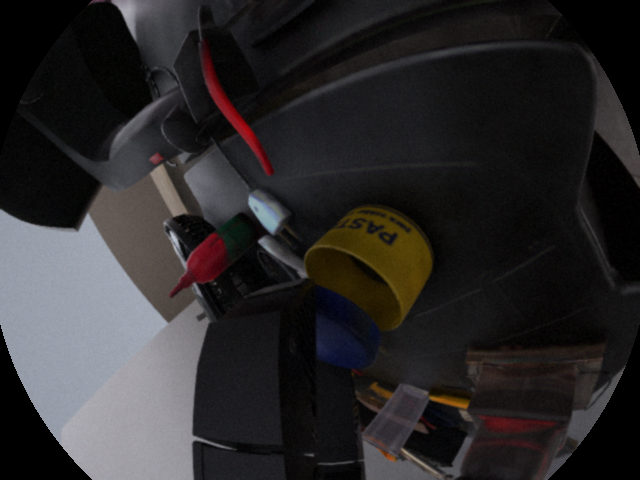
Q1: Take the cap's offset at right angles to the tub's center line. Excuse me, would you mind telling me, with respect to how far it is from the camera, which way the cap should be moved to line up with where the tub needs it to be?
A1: Nearer the camera

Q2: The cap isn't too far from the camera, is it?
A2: Yes, it is.

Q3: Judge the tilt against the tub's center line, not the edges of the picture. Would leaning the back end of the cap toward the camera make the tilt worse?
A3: Yes

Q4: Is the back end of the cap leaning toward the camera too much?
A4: Yes

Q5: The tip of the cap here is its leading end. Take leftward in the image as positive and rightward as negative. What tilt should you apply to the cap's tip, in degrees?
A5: -9°

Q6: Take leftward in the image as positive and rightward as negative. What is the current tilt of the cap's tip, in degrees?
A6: 9°

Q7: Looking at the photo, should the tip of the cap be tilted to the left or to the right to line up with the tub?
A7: To the right.
